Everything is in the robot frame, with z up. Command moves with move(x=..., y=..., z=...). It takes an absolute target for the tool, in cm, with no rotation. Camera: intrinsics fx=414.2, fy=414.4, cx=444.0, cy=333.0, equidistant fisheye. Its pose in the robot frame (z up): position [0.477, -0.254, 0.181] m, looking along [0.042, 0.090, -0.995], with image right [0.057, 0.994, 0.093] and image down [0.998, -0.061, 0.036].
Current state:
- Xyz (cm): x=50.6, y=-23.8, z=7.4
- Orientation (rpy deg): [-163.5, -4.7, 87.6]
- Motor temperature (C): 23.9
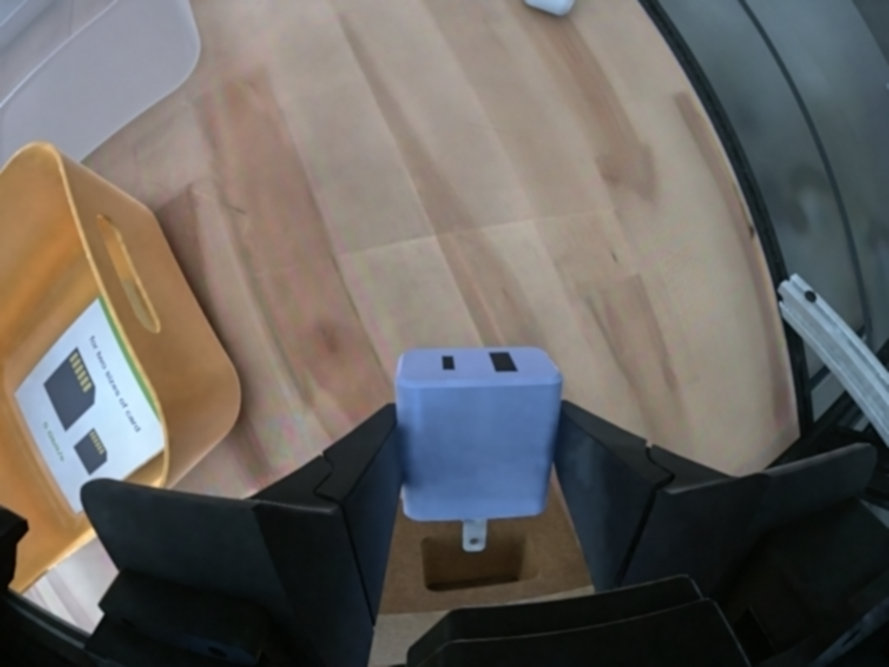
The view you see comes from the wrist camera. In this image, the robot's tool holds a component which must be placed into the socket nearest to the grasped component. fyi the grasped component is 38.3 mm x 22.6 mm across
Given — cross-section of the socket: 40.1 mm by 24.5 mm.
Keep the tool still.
move(x=50.6, y=-23.8, z=7.4)
